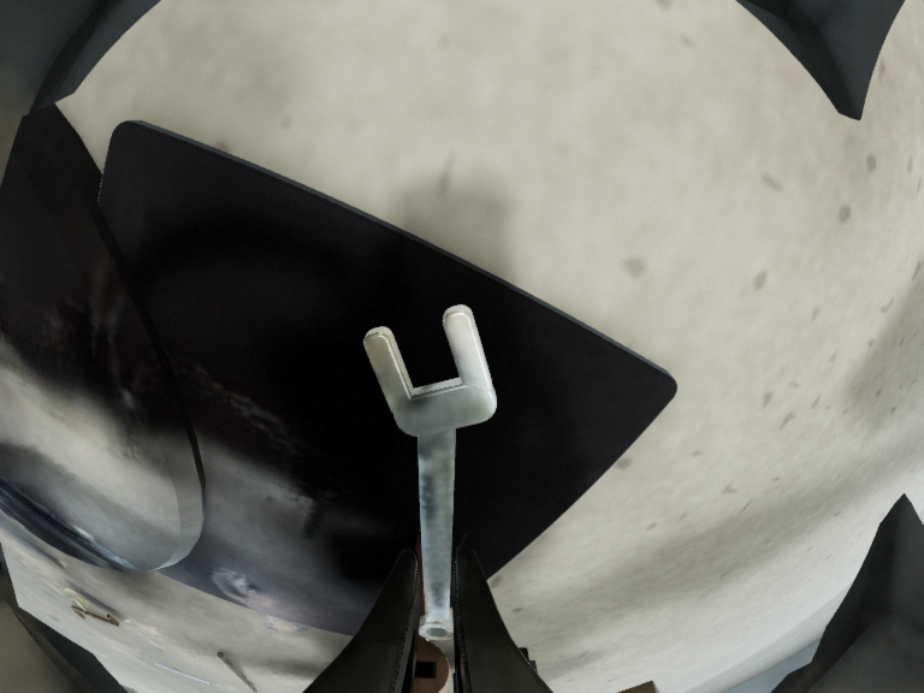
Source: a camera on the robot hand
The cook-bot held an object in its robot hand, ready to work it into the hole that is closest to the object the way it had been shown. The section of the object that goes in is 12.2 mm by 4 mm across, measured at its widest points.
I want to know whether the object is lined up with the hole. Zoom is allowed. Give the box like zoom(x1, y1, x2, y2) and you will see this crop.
zoom(370, 540, 520, 690)
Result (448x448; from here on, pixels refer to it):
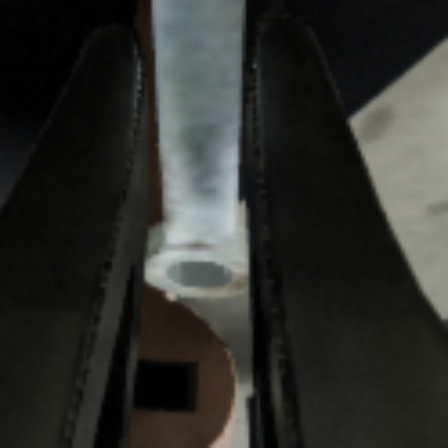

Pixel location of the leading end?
(201, 283)

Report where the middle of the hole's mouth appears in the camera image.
(125, 383)

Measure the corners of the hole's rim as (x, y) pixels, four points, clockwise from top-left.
(65, 356), (187, 365), (185, 409), (61, 400)

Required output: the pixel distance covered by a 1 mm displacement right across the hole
8.9

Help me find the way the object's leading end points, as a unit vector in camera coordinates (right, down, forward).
[-0.03, 0.91, 0.40]

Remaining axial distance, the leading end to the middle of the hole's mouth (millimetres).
11 mm

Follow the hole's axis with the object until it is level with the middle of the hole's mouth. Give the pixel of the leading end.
(201, 313)

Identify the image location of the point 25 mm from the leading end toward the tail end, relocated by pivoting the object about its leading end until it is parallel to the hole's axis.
(201, 197)

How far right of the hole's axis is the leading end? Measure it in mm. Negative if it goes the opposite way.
9

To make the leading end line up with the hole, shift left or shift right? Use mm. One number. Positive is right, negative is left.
-9

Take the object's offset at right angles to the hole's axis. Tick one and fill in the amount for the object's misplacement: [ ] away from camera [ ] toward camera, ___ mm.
Away from camera, 9 mm

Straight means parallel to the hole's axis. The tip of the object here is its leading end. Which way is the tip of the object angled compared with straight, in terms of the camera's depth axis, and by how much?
Toward the camera, 6°

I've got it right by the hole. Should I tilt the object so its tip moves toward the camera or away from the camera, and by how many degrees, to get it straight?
Tip away from the camera, 6°

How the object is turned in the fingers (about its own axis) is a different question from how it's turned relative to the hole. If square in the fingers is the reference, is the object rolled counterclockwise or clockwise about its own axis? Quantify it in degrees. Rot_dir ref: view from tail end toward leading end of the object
1° clockwise
